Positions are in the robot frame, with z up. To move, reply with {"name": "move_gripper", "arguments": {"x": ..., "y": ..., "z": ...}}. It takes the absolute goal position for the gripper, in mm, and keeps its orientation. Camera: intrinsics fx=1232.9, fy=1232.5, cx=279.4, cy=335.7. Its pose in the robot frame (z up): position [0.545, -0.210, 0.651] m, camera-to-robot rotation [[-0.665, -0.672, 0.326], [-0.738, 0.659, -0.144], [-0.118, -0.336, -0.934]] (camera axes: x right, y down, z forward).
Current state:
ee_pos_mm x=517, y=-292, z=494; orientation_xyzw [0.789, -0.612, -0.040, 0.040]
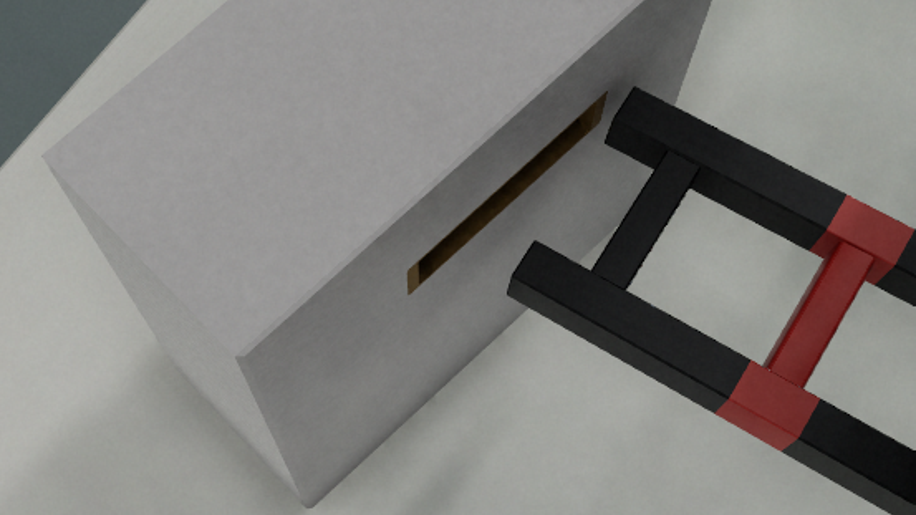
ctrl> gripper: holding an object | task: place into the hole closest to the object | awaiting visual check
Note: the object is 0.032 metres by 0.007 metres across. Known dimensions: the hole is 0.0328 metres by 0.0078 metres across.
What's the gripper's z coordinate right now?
494

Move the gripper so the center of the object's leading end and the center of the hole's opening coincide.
{"name": "move_gripper", "arguments": {"x": 523, "y": -286, "z": 493}}
